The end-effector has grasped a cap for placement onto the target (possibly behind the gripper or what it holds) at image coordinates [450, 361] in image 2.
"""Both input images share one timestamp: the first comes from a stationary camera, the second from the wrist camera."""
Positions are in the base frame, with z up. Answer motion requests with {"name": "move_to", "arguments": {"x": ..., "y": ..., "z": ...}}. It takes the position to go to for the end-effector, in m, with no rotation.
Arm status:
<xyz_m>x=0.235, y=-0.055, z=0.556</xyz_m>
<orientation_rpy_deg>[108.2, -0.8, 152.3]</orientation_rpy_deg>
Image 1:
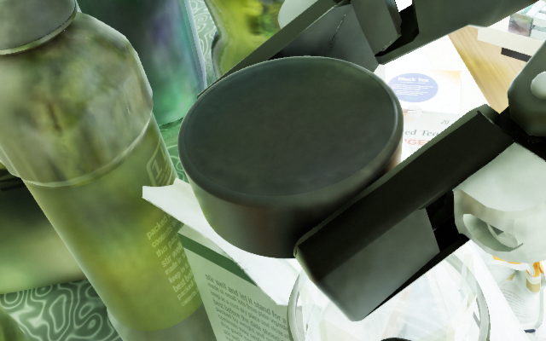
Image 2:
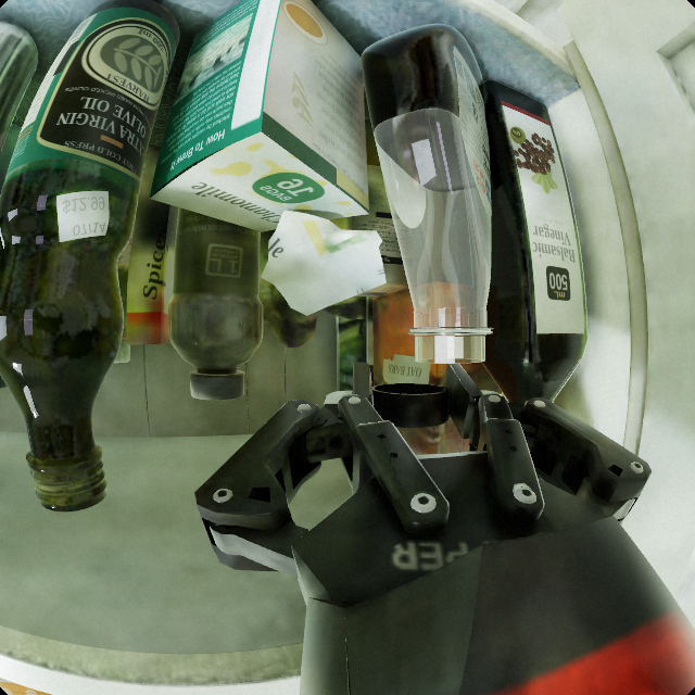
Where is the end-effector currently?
x=0.235, y=-0.055, z=0.556
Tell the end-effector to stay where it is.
{"name": "move_to", "arguments": {"x": 0.235, "y": -0.055, "z": 0.556}}
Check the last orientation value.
[108.2, -0.8, 152.3]
